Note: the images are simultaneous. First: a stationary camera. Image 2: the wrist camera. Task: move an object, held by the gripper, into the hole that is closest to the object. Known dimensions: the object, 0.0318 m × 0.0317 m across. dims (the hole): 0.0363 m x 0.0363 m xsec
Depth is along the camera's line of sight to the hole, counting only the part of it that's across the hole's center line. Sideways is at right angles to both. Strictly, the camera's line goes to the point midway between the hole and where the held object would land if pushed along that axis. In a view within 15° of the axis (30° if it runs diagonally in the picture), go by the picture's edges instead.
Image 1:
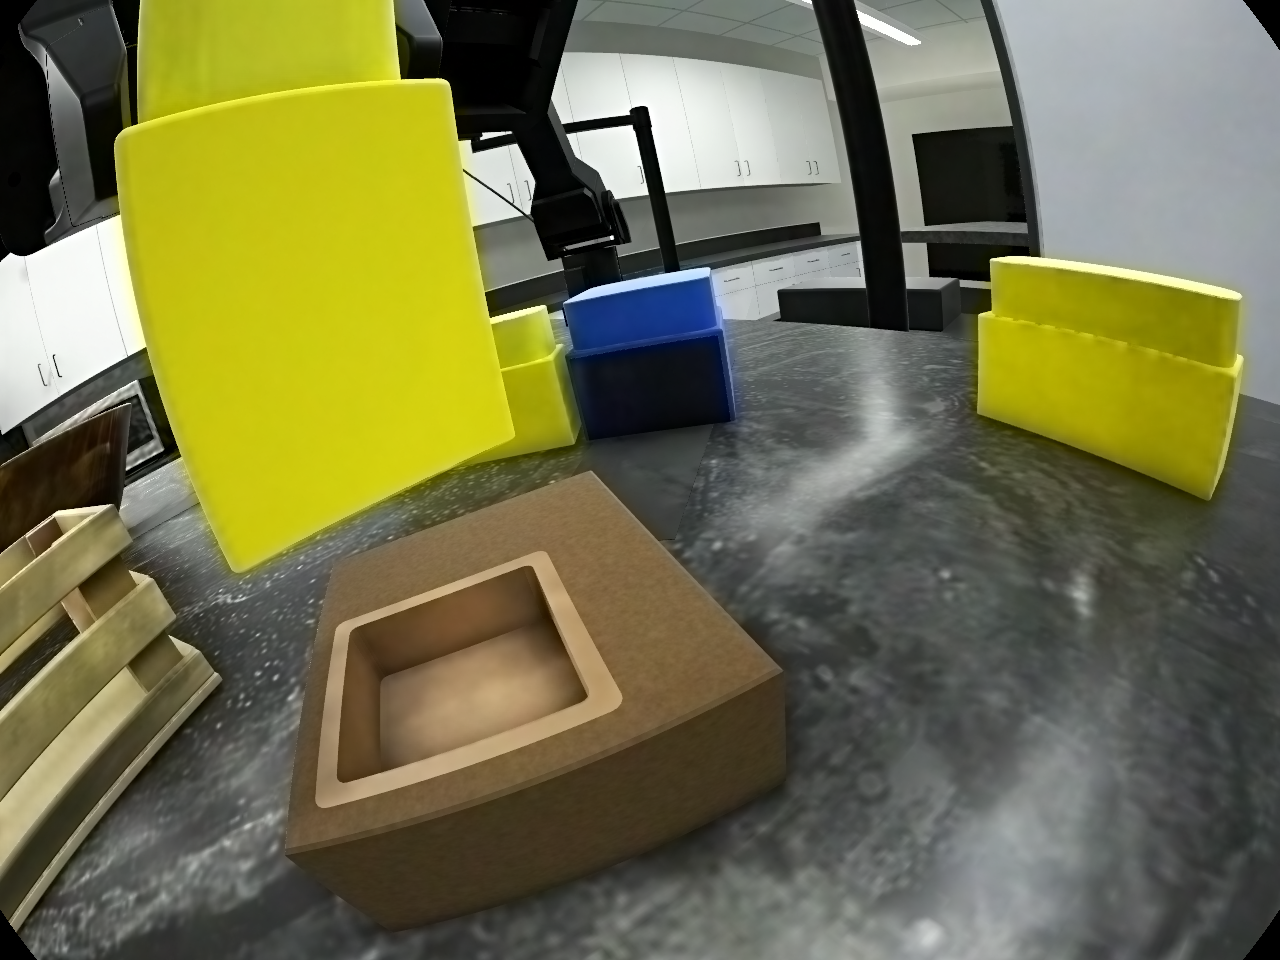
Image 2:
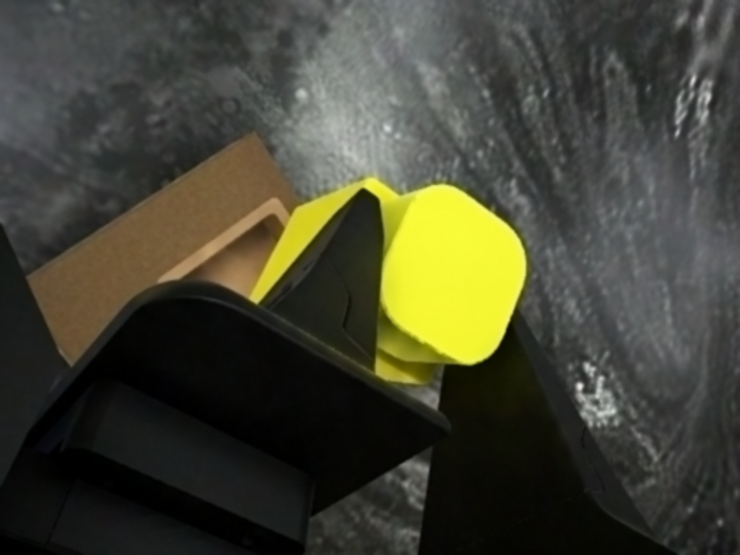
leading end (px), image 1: (341, 468)
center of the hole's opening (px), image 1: (445, 660)
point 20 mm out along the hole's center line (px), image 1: (389, 550)
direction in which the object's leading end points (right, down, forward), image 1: [0.14, 0.89, 0.43]
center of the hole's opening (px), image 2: (260, 297)
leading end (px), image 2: (321, 291)
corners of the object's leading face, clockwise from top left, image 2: (297, 204), (395, 268), (346, 377), (238, 318)
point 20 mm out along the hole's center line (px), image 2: (287, 299)
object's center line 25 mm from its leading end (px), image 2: (370, 285)
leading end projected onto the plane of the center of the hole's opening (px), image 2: (271, 290)
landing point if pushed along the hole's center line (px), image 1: (445, 677)
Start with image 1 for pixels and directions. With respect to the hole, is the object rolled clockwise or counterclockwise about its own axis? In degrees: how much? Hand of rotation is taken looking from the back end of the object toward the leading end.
25° counterclockwise
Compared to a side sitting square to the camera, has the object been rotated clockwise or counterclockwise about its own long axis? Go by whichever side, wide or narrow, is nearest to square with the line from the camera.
counterclockwise
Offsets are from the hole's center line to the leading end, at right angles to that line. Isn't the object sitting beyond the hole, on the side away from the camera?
No
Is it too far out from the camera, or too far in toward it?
Too far in toward the camera, 3.7 mm.
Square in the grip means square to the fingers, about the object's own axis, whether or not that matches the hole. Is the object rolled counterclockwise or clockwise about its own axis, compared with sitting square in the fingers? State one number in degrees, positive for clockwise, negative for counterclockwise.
-1
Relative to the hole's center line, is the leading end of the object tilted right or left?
left
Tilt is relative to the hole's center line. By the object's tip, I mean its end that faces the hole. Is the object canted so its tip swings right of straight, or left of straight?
Left
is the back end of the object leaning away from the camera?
no
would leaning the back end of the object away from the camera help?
yes
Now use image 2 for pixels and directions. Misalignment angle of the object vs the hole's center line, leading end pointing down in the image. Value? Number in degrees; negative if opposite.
4
